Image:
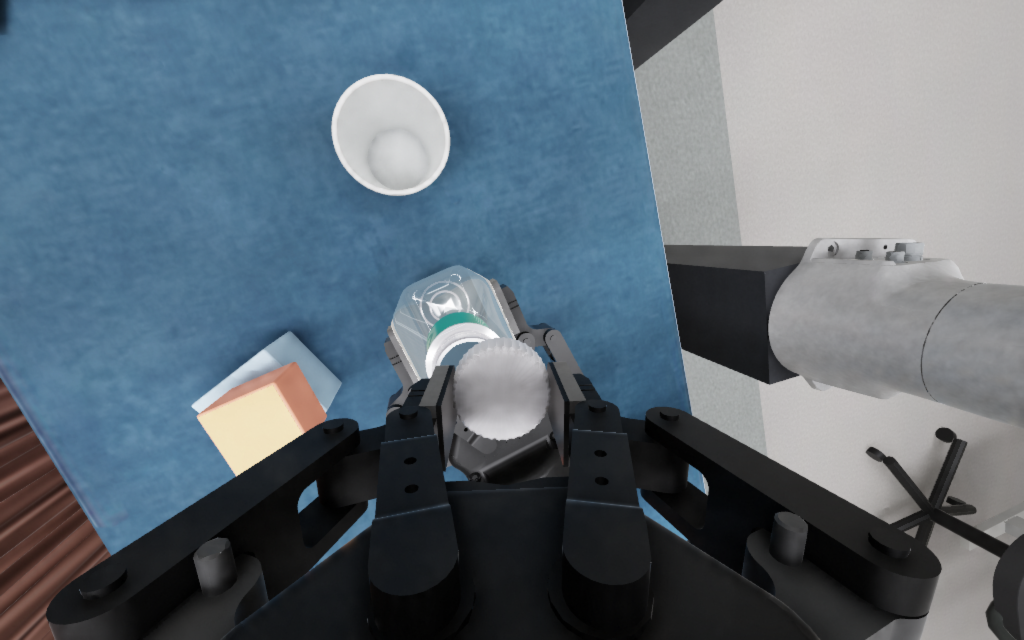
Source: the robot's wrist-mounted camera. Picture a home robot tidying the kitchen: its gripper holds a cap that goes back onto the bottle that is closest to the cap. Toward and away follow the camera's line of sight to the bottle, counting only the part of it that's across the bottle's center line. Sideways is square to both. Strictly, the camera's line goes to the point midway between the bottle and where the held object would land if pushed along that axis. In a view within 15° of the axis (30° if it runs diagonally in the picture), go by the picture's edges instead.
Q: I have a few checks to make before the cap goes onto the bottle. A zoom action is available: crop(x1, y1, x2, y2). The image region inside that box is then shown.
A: crop(340, 280, 550, 490)
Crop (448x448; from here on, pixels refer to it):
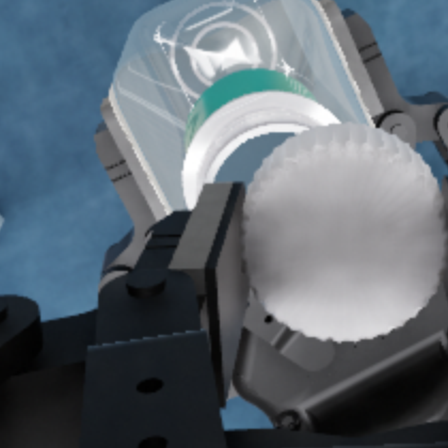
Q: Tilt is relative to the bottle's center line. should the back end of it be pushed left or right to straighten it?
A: right
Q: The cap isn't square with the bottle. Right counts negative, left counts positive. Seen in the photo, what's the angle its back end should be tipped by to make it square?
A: -10.3°
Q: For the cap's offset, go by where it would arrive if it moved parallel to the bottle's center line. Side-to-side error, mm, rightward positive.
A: 9.2 mm
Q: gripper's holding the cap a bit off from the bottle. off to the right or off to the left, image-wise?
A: to the right
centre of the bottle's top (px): (280, 198)
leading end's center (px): (343, 217)
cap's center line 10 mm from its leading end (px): (344, 238)
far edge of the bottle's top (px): (312, 261)
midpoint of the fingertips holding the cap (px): (346, 242)
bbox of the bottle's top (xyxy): [202, 124, 354, 270]
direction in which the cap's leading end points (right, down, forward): [-0.03, -0.20, 0.98]
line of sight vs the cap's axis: 20.5°
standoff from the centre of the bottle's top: 14.6 mm
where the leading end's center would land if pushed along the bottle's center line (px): (329, 193)
